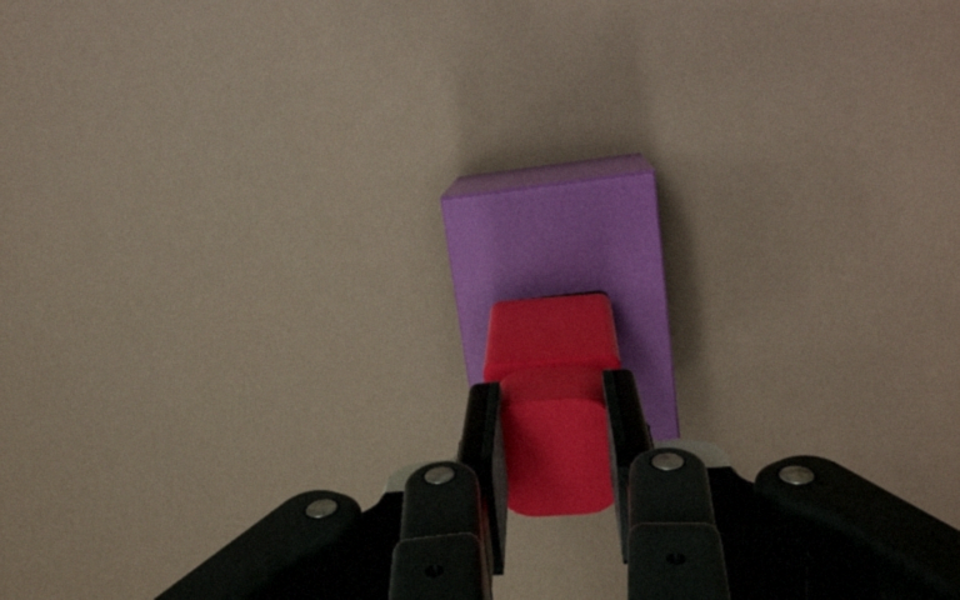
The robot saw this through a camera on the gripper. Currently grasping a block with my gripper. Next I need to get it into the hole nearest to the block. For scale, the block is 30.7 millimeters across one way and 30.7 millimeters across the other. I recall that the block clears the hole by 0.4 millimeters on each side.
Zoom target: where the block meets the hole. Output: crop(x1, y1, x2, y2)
crop(390, 160, 740, 510)
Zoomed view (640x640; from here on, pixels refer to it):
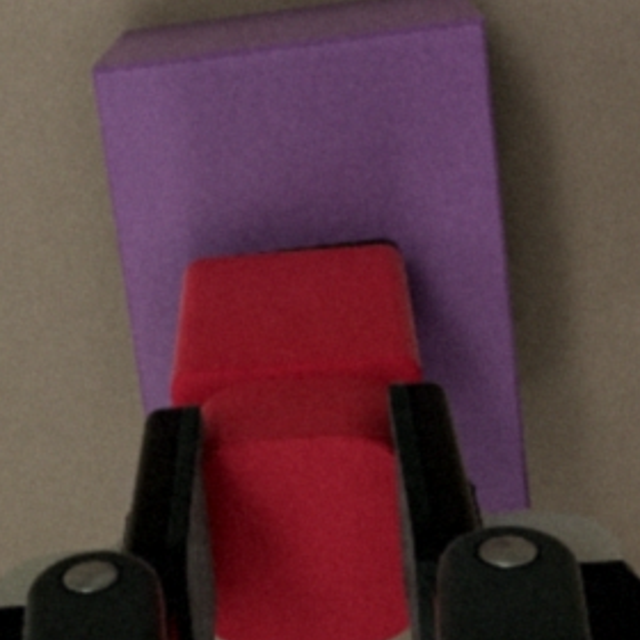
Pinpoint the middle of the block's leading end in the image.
(300, 350)
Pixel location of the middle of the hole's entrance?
(304, 353)
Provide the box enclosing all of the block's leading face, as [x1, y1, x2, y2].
[182, 241, 414, 453]
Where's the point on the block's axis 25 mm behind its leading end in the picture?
(302, 429)
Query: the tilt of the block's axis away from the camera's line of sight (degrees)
24 degrees
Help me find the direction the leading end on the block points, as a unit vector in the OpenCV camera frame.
[0.07, -0.35, 0.94]
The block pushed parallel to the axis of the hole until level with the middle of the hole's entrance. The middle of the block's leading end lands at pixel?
(300, 342)
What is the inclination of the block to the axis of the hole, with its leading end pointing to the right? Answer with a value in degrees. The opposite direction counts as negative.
-1
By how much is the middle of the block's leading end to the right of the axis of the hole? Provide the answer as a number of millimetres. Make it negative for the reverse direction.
-0.6
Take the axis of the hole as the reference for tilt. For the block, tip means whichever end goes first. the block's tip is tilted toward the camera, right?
yes
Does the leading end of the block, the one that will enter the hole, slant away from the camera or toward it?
toward
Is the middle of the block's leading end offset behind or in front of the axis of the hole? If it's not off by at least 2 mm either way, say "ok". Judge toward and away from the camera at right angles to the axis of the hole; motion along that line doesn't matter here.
ok
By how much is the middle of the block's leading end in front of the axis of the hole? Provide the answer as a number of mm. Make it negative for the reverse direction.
1.6
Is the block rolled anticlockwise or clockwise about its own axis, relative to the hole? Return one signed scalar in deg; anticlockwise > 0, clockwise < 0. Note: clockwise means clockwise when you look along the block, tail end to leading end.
-2
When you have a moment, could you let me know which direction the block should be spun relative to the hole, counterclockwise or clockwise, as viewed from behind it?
Counterclockwise
